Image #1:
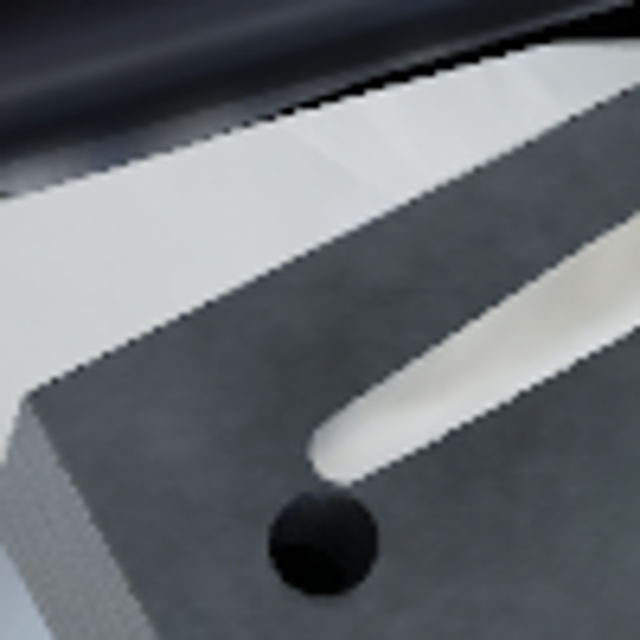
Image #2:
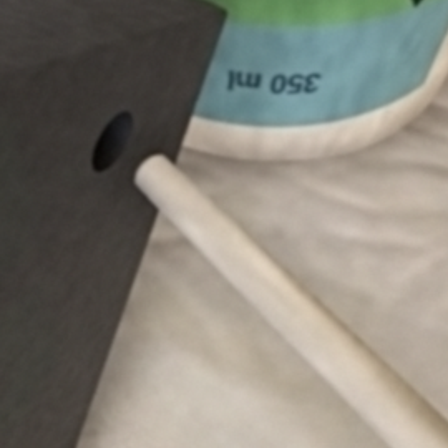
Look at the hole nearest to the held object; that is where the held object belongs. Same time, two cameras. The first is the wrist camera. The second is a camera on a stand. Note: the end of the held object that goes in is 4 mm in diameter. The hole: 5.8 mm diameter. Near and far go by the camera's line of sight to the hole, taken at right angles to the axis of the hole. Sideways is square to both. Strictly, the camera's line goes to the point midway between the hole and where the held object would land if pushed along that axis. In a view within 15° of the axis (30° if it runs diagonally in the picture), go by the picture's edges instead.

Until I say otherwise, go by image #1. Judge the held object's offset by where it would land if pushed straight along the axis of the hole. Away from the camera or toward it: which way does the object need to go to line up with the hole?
toward

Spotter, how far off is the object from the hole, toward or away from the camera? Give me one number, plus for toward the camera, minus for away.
-4.0 mm

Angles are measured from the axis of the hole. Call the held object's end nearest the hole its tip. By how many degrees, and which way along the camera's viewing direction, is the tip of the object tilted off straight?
6° toward the camera

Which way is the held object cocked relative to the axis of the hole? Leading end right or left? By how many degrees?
left, 13°

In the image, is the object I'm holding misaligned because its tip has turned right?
No
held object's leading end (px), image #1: (337, 453)
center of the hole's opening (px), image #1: (324, 543)
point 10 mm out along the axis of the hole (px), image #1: (351, 496)
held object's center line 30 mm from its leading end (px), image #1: (572, 310)
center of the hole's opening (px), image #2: (112, 142)
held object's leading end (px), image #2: (145, 165)
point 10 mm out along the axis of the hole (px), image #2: (210, 196)
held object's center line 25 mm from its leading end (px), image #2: (353, 369)
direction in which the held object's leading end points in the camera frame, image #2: [-0.62, -0.68, 0.40]
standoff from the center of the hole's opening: 2.0 mm
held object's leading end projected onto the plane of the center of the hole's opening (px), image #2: (127, 155)
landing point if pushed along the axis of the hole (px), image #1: (331, 462)

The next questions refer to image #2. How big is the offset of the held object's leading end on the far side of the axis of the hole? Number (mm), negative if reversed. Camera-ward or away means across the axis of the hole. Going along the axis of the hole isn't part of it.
+4.4
